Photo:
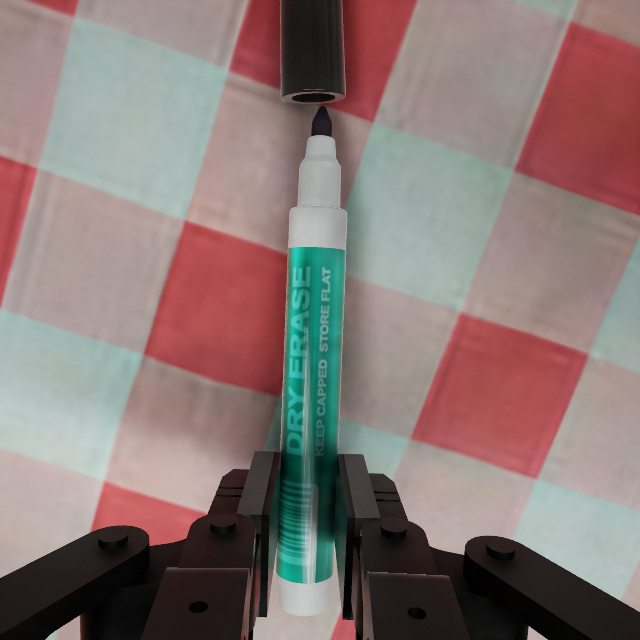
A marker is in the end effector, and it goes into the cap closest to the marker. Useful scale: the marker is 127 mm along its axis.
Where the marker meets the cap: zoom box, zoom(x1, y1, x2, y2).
zoom(240, 60, 400, 220)
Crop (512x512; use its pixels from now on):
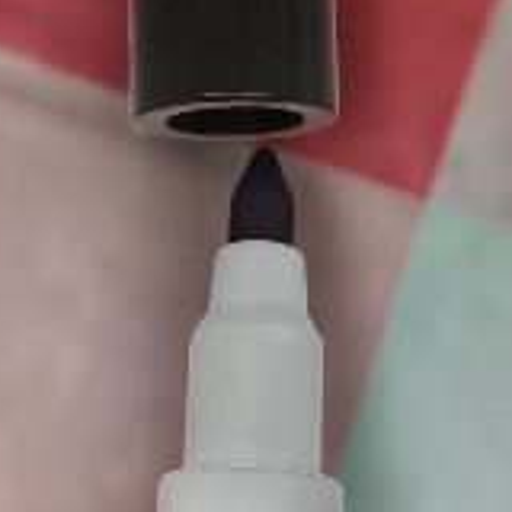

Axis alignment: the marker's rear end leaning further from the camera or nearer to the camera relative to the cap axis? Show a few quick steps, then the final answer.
If it were straight, the marker would be seen about 80° from end-on
It's seen about 71° from end-on
Its rear end leans 80 - 71 = 9° nearer to the camera, so its leading end points further from the camera
Final answer: nearer

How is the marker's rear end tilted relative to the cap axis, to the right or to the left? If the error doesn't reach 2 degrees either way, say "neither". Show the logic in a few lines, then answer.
Leading end at (264, 149)
20 mm back along its center line: (254, 403)
If it were straight, that would be at (269, 408)
The difference has a component of 15.1 px to the left
At about 12.47 px/mm, that's 15.1 / 12.47 = 1.2 mm
Its rear end leans asin(1.2 / 20) = 3° that way, so its leading end points to the right
Final answer: left
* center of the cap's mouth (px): (235, 121)
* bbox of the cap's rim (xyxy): [165, 107, 303, 134]
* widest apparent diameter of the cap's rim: 138 px
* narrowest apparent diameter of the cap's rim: 27 px
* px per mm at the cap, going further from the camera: 2.5
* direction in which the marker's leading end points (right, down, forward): [0.04, -1.00, -0.02]
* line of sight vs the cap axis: 79 degrees
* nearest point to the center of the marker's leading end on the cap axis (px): (235, 150)
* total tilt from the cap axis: 10 degrees
